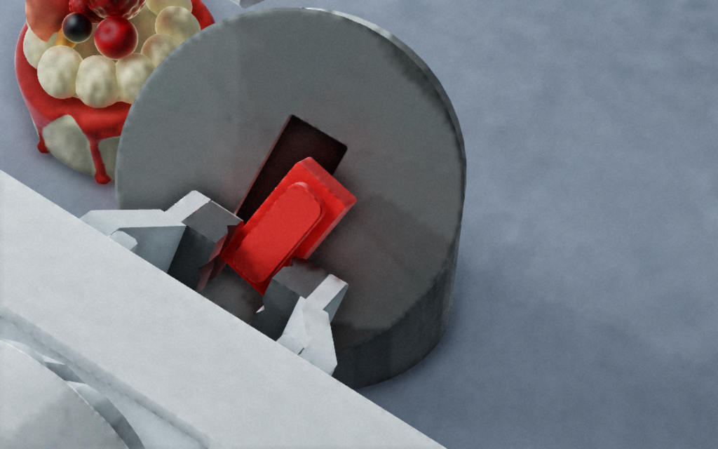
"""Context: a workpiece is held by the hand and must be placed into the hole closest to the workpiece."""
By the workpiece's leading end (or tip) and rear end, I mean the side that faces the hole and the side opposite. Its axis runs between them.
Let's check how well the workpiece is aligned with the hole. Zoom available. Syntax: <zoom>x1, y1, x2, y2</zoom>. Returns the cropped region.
<zoom>140, 40, 500, 400</zoom>
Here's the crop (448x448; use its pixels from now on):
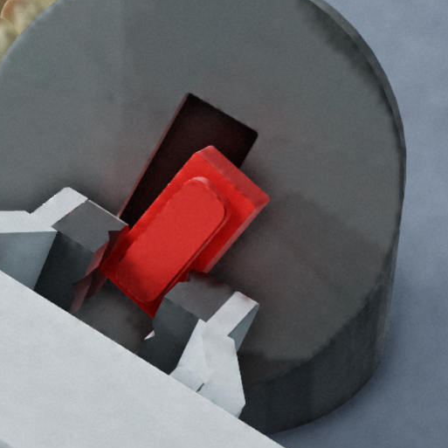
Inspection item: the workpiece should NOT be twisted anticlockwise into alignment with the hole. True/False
False
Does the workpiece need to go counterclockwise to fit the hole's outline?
Yes
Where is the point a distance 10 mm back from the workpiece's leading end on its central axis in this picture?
[176, 238]
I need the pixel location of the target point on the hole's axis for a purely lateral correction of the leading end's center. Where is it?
[179, 184]
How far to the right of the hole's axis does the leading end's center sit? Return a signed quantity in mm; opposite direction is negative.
+2.3
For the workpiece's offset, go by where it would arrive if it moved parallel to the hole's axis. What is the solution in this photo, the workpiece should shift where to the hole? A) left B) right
A
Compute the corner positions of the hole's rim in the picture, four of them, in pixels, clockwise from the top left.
[186, 91], [259, 133], [180, 270], [108, 229]
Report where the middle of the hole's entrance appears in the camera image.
[183, 181]
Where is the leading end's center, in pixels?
[191, 229]
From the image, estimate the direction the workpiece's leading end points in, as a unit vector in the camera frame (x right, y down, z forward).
[0.26, -0.18, 0.95]
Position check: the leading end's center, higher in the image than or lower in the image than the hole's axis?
lower
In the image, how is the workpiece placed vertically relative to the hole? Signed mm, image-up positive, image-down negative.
-8.8 mm
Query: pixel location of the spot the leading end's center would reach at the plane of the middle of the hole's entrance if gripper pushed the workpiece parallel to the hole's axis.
[195, 225]
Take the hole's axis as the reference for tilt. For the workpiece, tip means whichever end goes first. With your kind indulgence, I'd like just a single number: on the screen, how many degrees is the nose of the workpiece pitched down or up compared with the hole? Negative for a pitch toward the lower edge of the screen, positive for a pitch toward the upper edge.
+2°
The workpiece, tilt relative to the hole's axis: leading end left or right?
right
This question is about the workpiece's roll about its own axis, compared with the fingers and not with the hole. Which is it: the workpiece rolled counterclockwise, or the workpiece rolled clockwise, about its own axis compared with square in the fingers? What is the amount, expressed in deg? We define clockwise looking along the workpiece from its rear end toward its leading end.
12° clockwise
